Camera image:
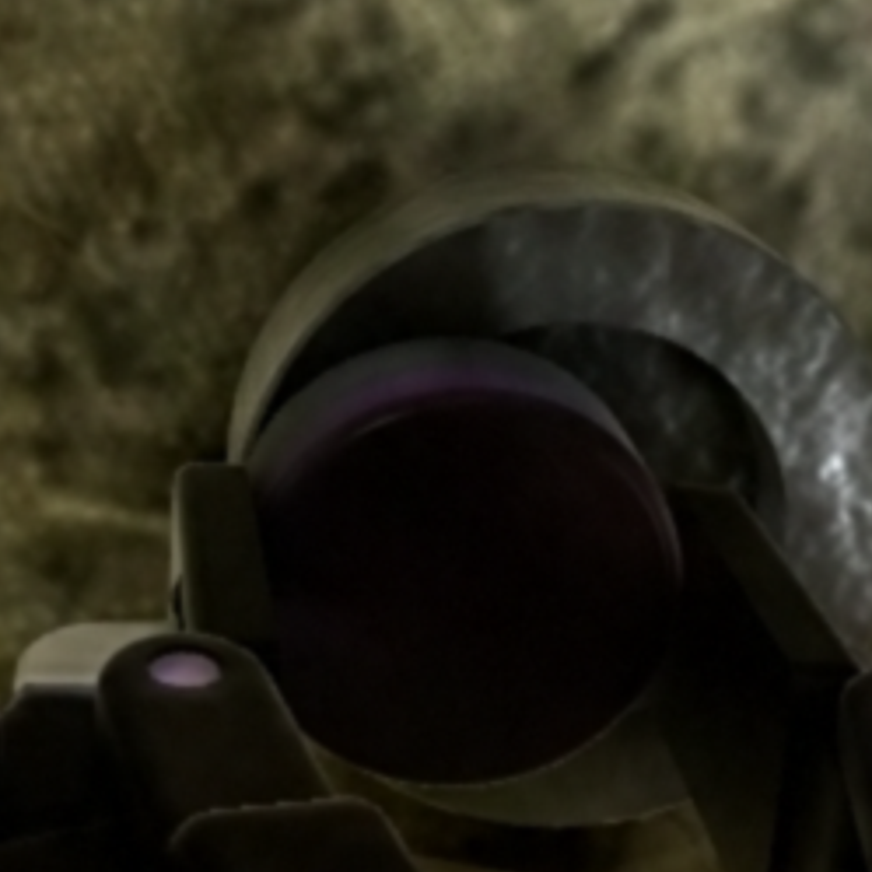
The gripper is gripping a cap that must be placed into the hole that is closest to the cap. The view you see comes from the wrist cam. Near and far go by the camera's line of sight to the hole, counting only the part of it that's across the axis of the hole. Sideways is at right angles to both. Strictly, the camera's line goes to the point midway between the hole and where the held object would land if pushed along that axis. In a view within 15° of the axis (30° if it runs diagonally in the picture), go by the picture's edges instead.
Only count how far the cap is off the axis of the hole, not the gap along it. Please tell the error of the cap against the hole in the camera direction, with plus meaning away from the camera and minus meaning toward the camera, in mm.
-5.8 mm
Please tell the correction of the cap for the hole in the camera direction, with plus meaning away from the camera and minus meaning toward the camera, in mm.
+5.8 mm
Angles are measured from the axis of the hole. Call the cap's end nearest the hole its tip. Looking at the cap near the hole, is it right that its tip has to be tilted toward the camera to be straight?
No
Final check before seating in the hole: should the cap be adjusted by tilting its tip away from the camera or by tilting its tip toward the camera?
It should be adjusted by tilting its tip 4° away from the camera.
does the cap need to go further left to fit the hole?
no
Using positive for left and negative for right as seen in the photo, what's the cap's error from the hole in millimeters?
+11.6 mm
